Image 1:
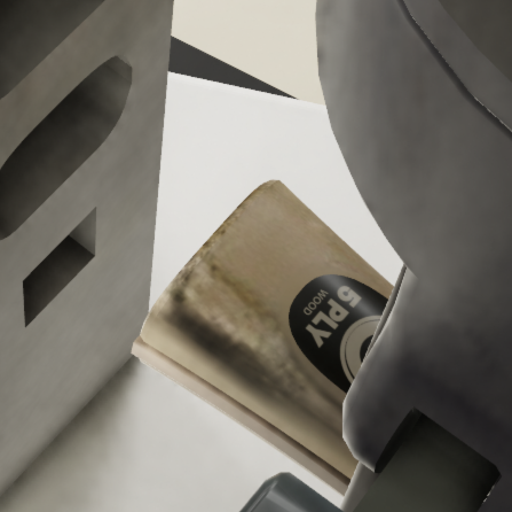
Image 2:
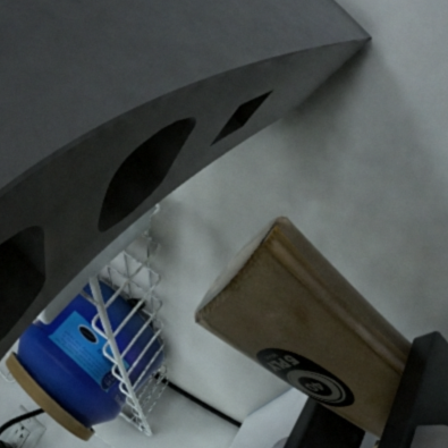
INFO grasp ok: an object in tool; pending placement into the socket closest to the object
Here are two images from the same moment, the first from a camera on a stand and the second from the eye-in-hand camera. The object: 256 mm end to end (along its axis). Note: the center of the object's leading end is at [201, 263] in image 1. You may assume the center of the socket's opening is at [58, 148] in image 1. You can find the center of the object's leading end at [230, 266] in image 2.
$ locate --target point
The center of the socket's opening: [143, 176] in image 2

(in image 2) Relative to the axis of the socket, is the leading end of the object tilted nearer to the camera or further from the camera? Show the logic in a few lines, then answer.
If it were straight, the object would be seen about 94° from end-on
It's seen about 96° from end-on
Its back end leans 96 - 94 = 2° further from the camera, so its leading end points nearer to the camera
Answer: Nearer
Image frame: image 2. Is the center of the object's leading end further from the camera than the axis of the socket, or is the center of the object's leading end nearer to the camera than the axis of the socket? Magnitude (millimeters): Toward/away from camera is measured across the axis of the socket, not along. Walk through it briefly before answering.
Image 2: leading end at [230, 266], socket at [143, 176]
Image 1: leading end at [201, 263], socket at [58, 148]
Let g be the gap along the axis, d the offset away from image 2's camera, and s the offset downward in image 2
s ≈ 0.6 mm
In image 2 it looks 27.7 mm out along the axis: 0.96 g + 0.28 d = 27.7
In image 1 it looks 0.6 mm across the axis (down is positive): 0.98 d + 0.22 s = 0.6
Solving: g = 28.7 mm, d = 0.5 mm
Answer: Further, 0.5 mm
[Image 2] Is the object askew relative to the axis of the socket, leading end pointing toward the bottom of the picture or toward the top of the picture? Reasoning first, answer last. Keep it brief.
Leading end at [230, 266]
50 mm back along its center line: [375, 384]
If it were straight, that would be at [371, 395]
The difference has a component of 11.0 px toward the top of the picture
At about 3.63 px/mm, that's 11.0 / 3.63 = 3.0 mm
Its back end leans asin(3.0 / 50) = 3° that way, so its leading end points toward the bottom of the picture
Answer: Down
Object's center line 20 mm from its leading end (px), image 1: [306, 348]
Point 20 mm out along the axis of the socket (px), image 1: [159, 226]
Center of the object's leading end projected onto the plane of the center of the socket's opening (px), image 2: [142, 179]
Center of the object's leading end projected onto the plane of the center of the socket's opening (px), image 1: [55, 151]
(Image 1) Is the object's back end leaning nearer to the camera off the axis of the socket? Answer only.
No
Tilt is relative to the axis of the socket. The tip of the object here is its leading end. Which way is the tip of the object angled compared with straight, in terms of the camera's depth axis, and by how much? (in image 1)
Toward the camera, 4°
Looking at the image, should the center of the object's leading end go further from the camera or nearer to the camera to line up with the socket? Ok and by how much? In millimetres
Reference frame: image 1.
Further, 0.5 mm
